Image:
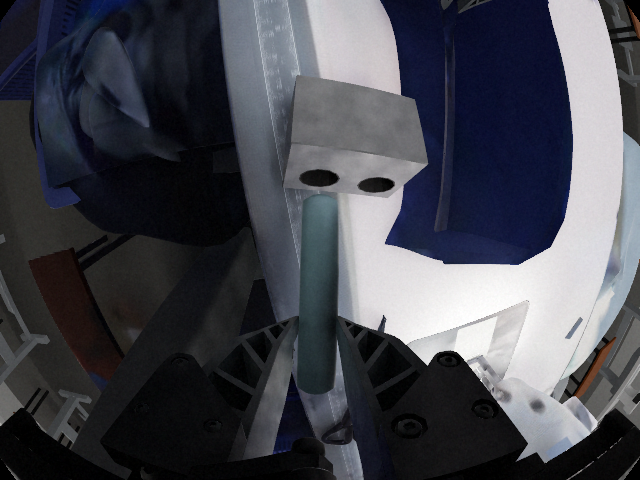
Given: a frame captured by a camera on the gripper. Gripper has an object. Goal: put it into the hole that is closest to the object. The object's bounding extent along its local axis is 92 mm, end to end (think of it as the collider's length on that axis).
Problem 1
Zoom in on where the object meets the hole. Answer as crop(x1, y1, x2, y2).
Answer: crop(240, 80, 480, 320)
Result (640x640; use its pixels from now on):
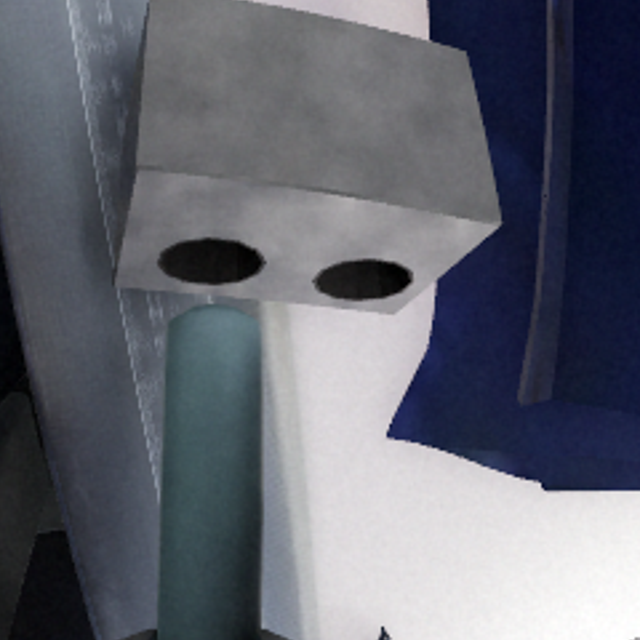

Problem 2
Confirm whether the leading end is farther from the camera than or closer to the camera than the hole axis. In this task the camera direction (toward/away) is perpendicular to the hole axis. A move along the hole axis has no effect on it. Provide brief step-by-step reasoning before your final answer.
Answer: Leading end at (214, 315), hole at (211, 263)
Gap along the axis ≈ 13.2 mm
Pushed straight in, it lands at (215, 252)
Its miss has a component of 11.1 px closer to the camera
Scale that way ≈ 2.31 px/mm
Offset = 11.1 / 2.31 = 4.8 mm
Answer: closer

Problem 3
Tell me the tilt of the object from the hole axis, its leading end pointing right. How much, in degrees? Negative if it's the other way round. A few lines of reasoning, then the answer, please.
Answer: Leading end at (214, 315)
50 mm back along its center line: (208, 592)
If it were straight, that would be at (212, 592)
The difference has a component of 3.9 px left
At about 5.88 px/mm, that's 3.9 / 5.88 = 0.7 mm
Its back end leans asin(0.7 / 50) = 1° that way, so its leading end points right
Answer: 1
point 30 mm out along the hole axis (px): (209, 409)
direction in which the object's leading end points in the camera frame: [0.02, -0.97, 0.23]
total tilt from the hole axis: 1°
